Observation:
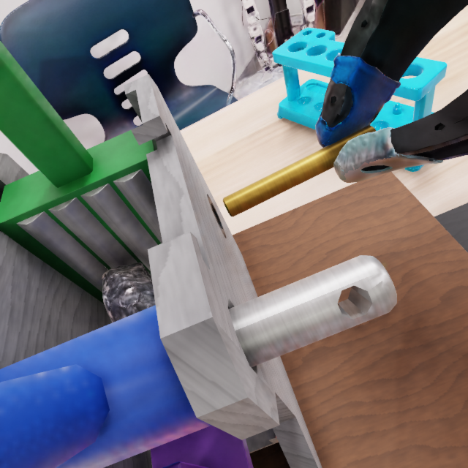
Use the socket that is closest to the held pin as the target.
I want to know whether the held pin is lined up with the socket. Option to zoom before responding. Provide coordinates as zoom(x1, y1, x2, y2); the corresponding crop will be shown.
zoom(170, 130, 290, 250)
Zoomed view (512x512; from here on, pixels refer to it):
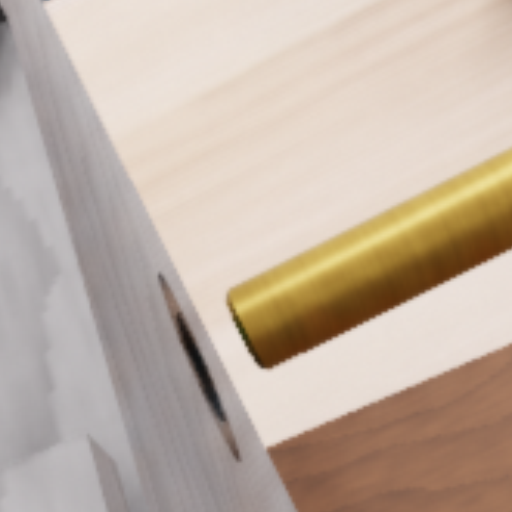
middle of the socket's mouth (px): [197, 368]
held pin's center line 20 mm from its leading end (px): [447, 230]
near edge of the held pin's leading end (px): [239, 334]
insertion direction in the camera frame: [-0.93, 0.37, 0.06]
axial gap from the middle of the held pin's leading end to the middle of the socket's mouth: 4.7 mm
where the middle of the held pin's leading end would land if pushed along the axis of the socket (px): [193, 353]
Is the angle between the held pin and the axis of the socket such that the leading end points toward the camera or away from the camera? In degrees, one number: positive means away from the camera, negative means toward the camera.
1.7
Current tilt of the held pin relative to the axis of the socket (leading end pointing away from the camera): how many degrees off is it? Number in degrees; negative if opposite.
1.7
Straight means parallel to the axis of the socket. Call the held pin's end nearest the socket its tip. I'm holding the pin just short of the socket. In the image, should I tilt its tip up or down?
Up
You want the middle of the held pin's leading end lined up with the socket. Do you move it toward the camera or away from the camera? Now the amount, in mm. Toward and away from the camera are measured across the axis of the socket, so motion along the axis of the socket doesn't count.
Unclear from this view: somewhere between 4.0 mm toward and 10.0 mm away. A closer look or another angle would help.
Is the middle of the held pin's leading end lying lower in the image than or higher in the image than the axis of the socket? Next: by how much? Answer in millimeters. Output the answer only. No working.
higher, 1.4 mm
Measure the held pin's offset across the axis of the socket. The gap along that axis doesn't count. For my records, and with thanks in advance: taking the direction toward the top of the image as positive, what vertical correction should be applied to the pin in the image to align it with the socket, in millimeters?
-1.4 mm
